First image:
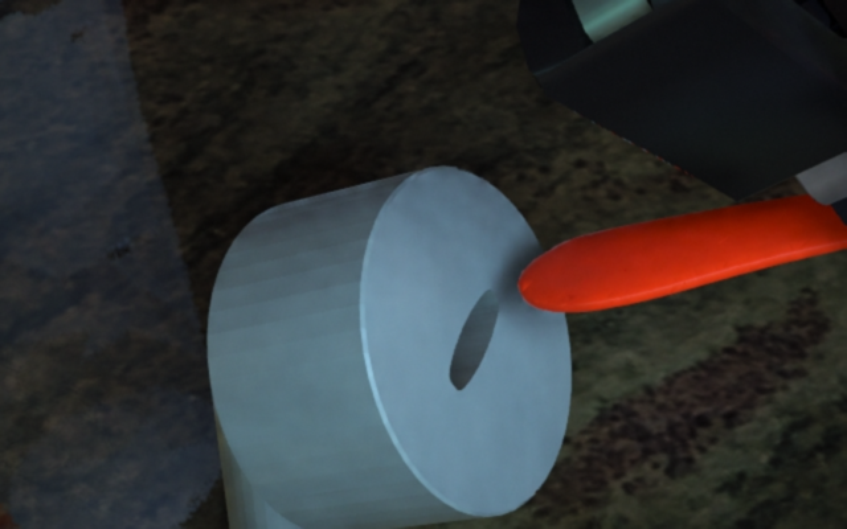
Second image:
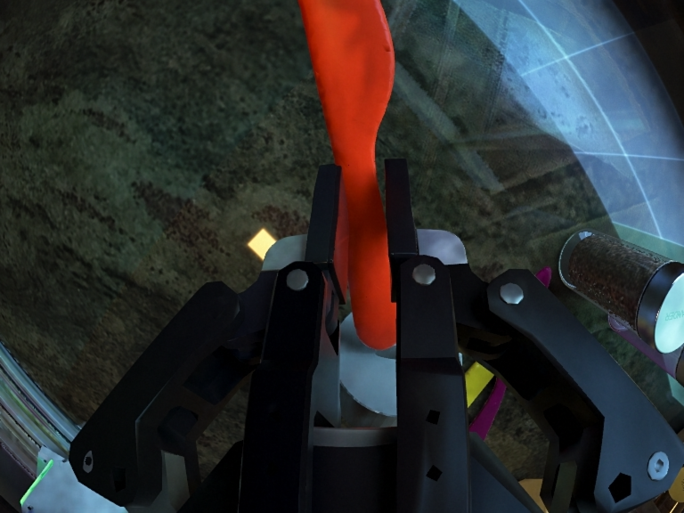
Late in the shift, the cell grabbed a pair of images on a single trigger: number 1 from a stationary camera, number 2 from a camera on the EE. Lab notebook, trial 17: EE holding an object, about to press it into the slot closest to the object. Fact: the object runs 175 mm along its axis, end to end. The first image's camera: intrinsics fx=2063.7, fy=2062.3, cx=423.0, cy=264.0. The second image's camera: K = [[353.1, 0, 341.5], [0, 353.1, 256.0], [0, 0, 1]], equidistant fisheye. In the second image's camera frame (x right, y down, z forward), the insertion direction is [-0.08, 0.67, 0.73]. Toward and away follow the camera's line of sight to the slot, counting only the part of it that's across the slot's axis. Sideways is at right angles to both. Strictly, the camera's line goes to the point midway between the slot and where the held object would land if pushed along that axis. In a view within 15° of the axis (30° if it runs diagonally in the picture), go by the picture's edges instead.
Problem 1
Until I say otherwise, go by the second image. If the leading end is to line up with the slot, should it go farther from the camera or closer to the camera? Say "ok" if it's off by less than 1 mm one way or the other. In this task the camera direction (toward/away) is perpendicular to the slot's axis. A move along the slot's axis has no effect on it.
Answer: Farther

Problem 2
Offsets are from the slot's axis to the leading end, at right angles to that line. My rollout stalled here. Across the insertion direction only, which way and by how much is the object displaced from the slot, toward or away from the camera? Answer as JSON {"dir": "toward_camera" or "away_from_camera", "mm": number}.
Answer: {"dir": "toward_camera", "mm": 6}

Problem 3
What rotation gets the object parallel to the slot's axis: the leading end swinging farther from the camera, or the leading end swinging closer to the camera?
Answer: Farther

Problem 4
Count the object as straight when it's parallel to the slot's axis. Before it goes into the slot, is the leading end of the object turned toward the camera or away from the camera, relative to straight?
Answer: toward

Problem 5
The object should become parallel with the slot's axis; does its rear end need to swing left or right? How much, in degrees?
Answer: 17° right

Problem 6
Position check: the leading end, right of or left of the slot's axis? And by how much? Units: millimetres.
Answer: 8 mm left
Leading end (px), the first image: [518, 285]
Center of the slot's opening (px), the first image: [474, 339]
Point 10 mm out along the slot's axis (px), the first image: [520, 330]
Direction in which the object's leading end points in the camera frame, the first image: [-0.93, 0.19, 0.32]
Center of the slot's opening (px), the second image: [399, 352]
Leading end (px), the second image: [381, 348]
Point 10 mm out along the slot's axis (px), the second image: [404, 342]
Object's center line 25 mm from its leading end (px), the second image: [376, 309]
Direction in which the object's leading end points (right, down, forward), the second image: [0.15, 0.80, 0.58]
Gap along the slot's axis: 7 mm
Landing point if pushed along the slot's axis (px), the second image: [378, 356]
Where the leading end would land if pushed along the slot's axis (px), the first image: [485, 291]

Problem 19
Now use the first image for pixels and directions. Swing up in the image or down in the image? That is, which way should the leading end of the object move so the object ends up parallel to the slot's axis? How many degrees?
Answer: 0°
